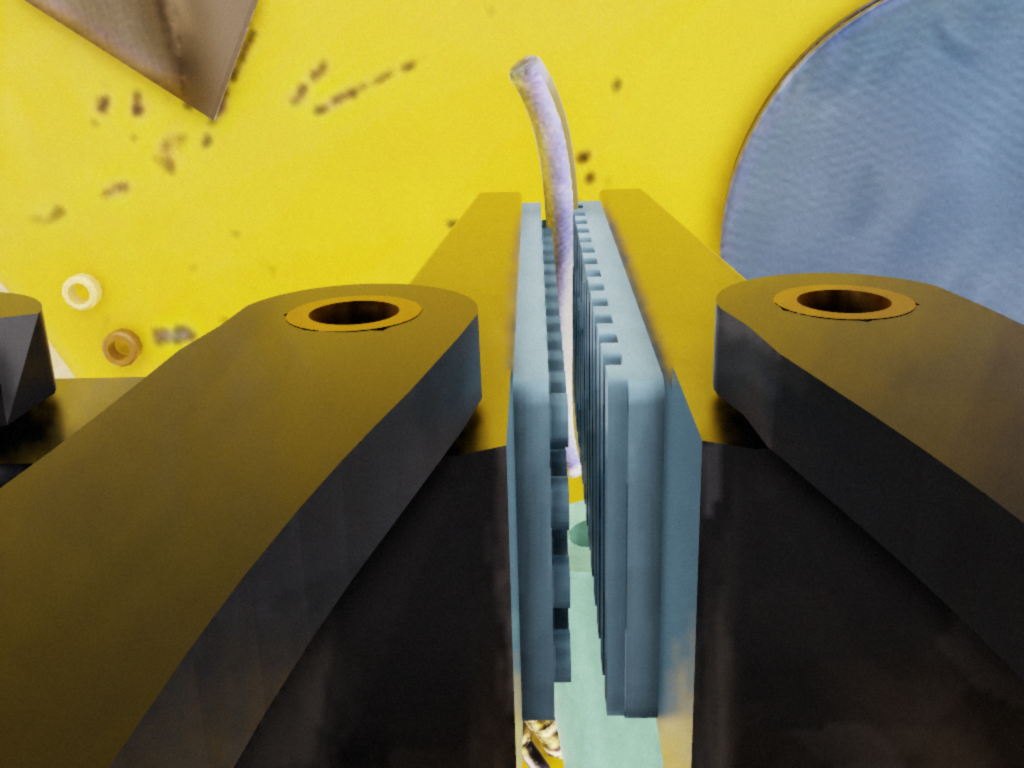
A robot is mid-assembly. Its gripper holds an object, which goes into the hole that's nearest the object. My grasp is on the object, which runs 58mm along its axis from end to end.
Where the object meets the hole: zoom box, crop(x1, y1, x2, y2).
crop(320, 230, 780, 690)
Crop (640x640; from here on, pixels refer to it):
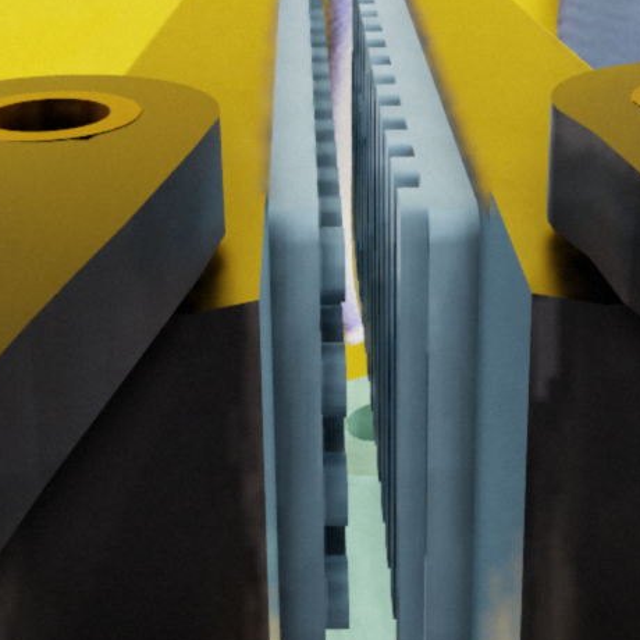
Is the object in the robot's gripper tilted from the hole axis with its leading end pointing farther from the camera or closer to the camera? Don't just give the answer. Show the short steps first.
If it were straight, the object would be seen about 66° from end-on
It's seen about 40° from end-on
Its back end leans 66 - 40 = 26° closer to the camera, so its leading end points farther from the camera
=> farther
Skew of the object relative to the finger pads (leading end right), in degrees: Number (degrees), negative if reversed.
3
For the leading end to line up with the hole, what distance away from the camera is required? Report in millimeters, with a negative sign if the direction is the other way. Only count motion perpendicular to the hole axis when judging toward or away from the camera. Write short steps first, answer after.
Leading end at [352, 335], hole at [393, 419]
Gap along the axis ≈ 9.3 mm
Pushed straight in, it lands at [366, 423]
Its miss has a component of 0.3 px closer to the camera
Scale that way ≈ 4.92 px/mm
Offset = 0.3 / 4.92 = 0.1 mm
=> 0.1
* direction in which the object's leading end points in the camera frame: [0.08, 0.70, 0.71]
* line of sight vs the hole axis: 63°
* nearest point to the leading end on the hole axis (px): [379, 330]
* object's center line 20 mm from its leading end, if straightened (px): [319, 130]
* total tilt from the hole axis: 26°
